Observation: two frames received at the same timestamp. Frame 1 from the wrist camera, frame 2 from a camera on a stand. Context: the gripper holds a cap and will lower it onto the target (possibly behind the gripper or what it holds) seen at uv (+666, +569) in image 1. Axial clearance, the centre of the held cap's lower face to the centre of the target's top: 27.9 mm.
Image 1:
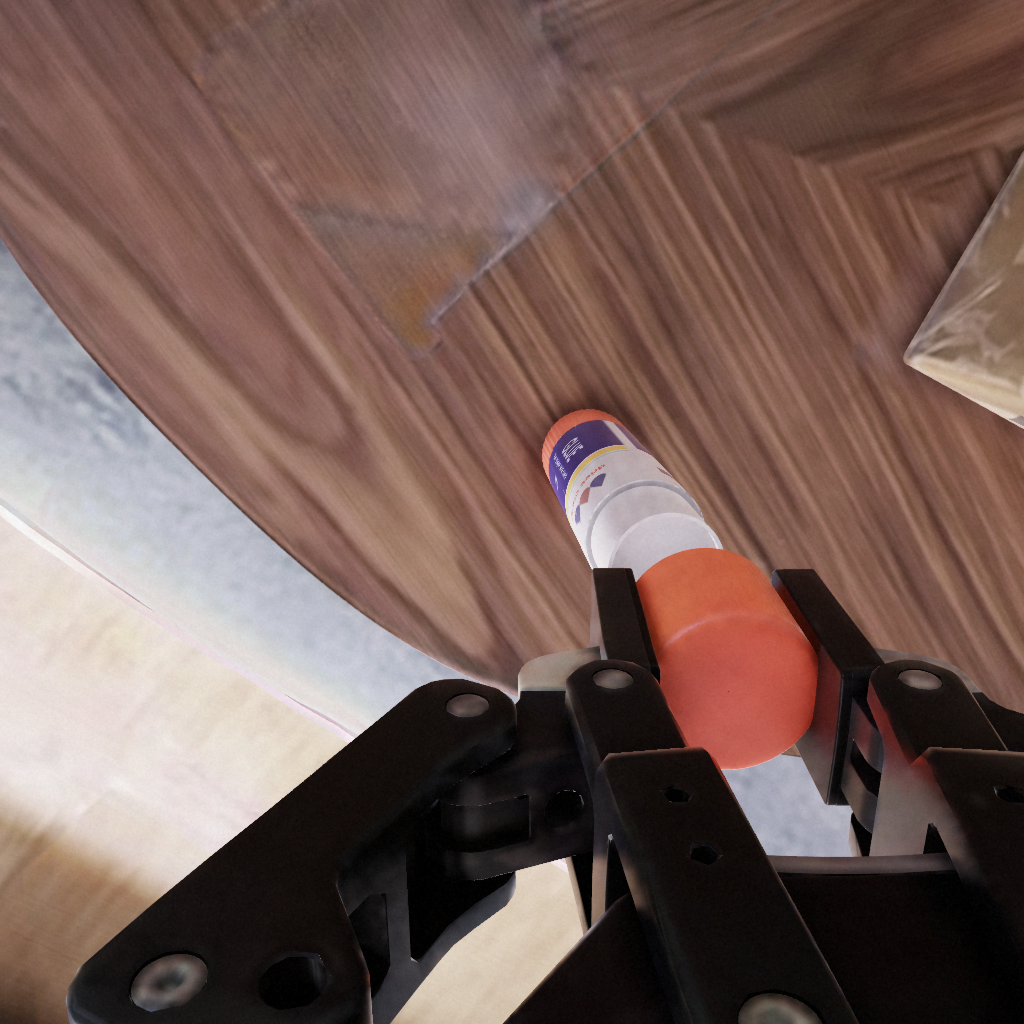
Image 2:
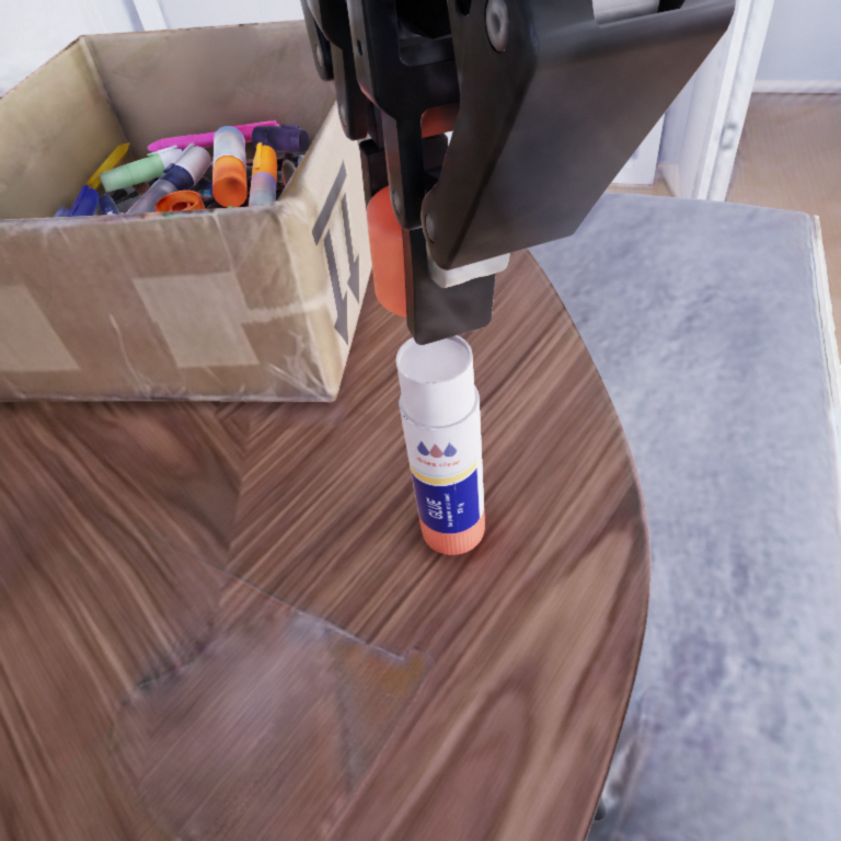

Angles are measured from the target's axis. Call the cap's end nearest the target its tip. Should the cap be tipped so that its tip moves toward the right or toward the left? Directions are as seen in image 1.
Its tip should move toward the left.
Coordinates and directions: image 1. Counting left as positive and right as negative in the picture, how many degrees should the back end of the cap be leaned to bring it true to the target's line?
-4°
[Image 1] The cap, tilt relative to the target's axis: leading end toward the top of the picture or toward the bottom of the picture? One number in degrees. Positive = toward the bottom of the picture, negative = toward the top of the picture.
-1
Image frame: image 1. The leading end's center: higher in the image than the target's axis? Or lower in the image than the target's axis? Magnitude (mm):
Higher, 1.2 mm
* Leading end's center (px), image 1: (700, 620)
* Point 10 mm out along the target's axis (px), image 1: (679, 588)
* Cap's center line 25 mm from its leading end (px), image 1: (733, 693)
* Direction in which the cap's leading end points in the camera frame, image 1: [-0.01, -0.32, 0.95]
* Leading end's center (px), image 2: (423, 286)
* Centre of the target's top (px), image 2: (434, 356)
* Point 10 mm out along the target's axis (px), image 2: (431, 331)
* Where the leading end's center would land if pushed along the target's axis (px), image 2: (431, 360)
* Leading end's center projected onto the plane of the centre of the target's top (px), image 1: (661, 564)
